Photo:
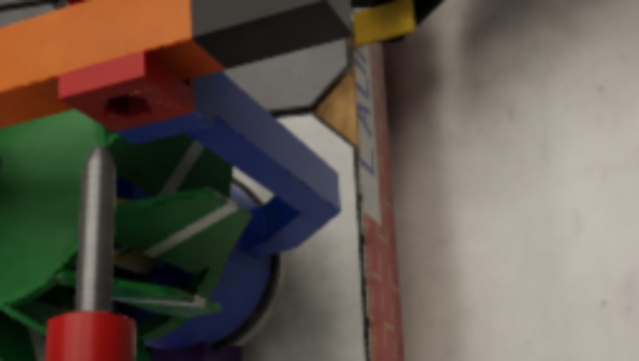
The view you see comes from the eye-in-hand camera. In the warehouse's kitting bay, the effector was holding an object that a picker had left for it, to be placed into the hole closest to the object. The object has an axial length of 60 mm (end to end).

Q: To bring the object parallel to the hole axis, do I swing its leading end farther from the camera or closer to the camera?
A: Closer

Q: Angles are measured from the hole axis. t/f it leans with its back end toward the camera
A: true

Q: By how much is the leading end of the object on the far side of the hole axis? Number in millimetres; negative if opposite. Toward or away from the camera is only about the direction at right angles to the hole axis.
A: -1

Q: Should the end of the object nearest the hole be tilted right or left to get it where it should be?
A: left
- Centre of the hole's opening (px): (127, 106)
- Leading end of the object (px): (99, 149)
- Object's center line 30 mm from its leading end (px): (93, 311)
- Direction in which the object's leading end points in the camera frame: [0.00, -0.91, 0.41]
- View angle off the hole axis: 66°
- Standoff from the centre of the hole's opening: 9 mm
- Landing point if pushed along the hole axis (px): (99, 103)
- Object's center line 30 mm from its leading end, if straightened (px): (99, 316)
